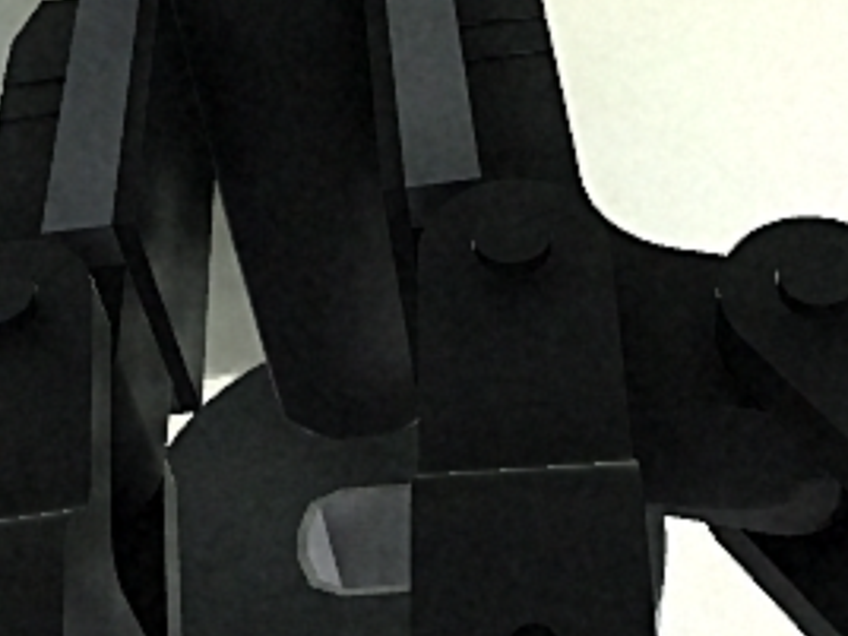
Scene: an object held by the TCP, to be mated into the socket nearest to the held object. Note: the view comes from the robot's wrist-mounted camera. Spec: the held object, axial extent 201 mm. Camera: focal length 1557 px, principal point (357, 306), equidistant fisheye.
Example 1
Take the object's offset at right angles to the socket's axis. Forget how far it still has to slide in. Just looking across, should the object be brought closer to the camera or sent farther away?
closer
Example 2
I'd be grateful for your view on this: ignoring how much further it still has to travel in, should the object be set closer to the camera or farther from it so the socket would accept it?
closer
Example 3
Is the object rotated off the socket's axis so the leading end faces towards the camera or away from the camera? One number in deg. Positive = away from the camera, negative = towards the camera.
-4
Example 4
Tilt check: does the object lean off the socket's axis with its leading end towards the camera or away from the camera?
Towards
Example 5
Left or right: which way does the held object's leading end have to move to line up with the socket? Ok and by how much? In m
Right, 0.0003 m
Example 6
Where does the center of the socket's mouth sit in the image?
(392, 537)
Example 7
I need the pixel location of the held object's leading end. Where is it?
(363, 411)
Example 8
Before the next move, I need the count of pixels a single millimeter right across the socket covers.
9.0
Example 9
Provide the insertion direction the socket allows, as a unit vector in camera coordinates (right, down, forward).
[0.12, 0.62, 0.78]
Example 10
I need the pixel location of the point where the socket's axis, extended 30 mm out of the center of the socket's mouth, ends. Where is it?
(360, 381)
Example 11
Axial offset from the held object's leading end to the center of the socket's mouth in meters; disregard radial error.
0.0132 m
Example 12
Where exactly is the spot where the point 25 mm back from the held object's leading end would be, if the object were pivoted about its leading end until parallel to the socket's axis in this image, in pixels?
(333, 262)
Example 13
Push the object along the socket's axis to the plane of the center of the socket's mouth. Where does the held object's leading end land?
(377, 476)
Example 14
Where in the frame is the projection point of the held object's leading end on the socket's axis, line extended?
(379, 475)
